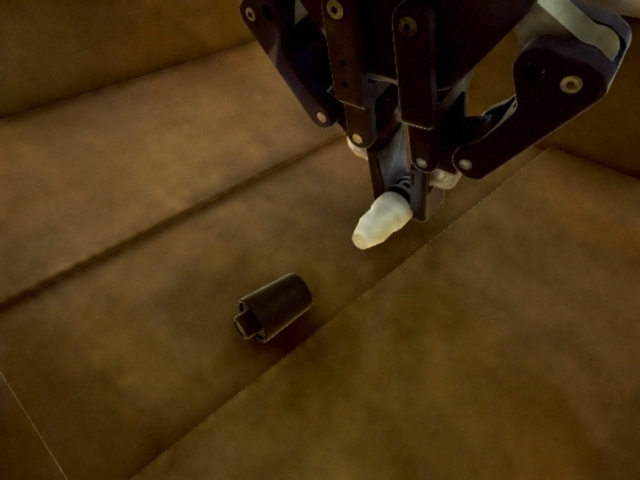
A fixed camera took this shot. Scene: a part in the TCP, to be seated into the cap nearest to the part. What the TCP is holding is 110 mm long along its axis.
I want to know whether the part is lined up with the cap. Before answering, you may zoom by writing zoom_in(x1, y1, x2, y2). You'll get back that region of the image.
zoom_in(200, 80, 450, 330)
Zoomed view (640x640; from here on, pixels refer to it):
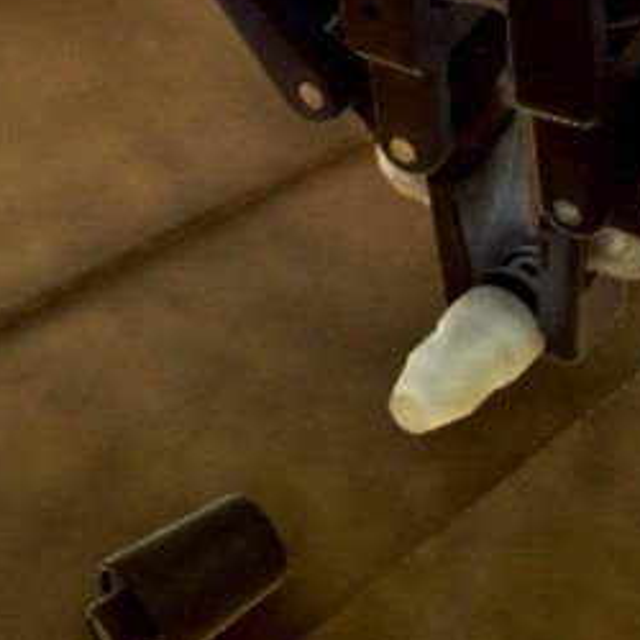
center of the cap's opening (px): [256, 538]
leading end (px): [408, 413]
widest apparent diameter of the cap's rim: 96 px
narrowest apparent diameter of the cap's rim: 37 px
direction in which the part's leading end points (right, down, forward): [-0.62, 0.55, -0.56]
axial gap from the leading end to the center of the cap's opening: 35 mm
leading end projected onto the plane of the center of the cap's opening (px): [243, 517]
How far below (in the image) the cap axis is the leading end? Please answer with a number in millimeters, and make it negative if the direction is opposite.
-4
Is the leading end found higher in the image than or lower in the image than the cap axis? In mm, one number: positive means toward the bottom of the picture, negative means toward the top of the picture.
-4
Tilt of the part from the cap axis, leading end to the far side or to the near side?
near side
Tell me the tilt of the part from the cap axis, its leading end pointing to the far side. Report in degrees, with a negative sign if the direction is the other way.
-5
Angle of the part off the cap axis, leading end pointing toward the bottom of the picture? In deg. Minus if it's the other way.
9
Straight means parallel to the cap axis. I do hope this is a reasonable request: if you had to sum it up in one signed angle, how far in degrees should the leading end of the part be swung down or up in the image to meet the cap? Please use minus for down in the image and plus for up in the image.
+9°
